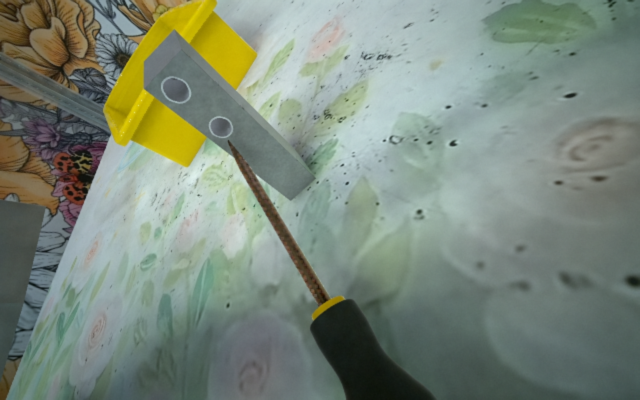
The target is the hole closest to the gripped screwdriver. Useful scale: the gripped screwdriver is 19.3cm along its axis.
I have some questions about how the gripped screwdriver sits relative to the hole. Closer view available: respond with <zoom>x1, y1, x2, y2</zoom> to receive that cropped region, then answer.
<zoom>190, 90, 290, 190</zoom>
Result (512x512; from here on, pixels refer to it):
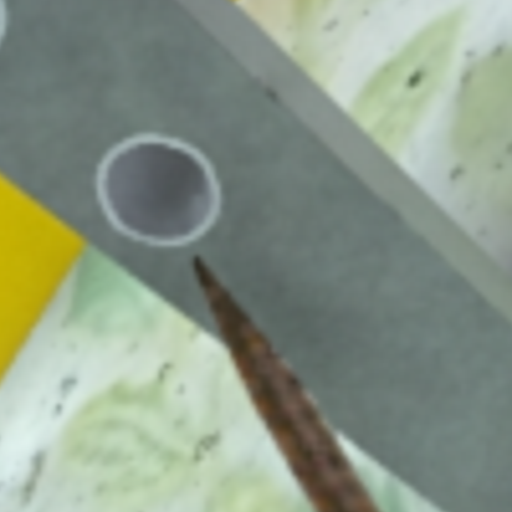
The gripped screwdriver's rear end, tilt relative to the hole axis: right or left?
Right
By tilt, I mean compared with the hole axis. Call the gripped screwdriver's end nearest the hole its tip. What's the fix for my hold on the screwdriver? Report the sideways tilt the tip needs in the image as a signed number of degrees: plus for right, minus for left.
5°
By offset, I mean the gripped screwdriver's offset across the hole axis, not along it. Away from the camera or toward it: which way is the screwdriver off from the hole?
away
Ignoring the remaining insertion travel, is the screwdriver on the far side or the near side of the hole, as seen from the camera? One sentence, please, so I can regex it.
It is on the far side.
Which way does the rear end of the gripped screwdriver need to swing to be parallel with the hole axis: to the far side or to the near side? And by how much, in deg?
Near side, 11 deg
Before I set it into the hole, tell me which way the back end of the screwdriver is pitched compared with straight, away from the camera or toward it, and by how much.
Away from the camera by 11°
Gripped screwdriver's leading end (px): (206, 273)
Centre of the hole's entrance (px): (159, 191)
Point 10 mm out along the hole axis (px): (178, 236)
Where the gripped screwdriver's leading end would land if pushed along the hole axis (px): (199, 257)
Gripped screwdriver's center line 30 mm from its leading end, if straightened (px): (274, 431)
